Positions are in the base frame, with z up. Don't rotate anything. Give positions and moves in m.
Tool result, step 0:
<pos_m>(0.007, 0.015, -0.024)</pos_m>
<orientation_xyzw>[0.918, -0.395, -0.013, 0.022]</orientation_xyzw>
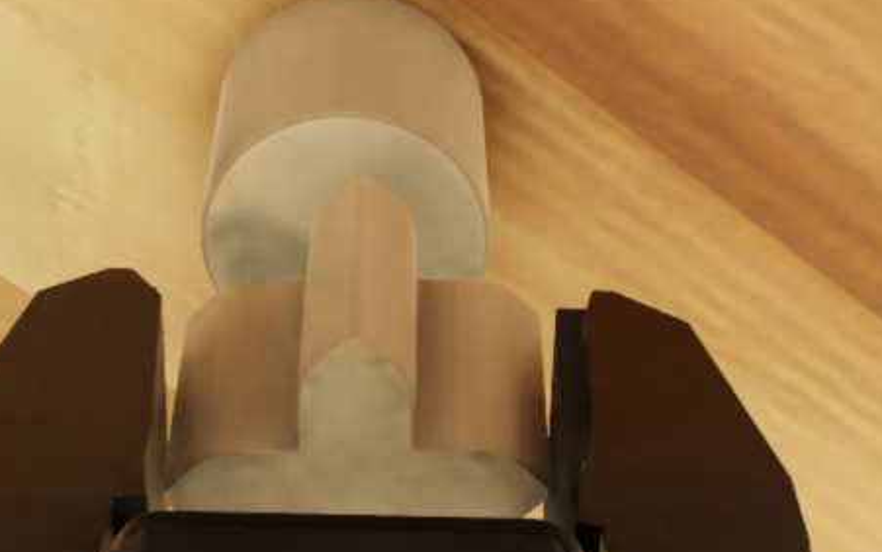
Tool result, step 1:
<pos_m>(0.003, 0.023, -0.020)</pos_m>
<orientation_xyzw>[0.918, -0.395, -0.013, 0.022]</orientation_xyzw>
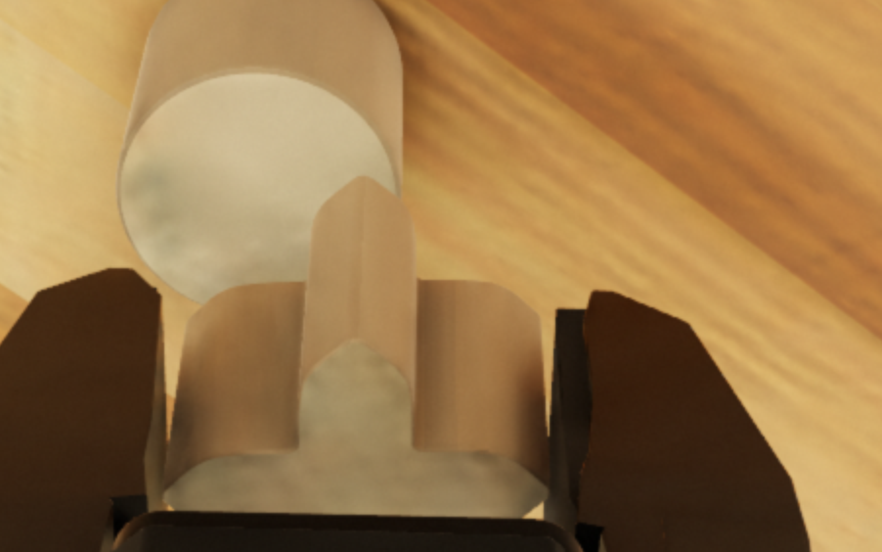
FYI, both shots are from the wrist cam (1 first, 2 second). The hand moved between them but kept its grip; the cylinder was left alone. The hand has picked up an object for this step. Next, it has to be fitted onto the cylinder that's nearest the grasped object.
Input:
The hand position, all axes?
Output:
(0.003, 0.023, -0.020)
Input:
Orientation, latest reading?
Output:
[0.918, -0.395, -0.013, 0.022]
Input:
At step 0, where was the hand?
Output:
(0.007, 0.015, -0.024)
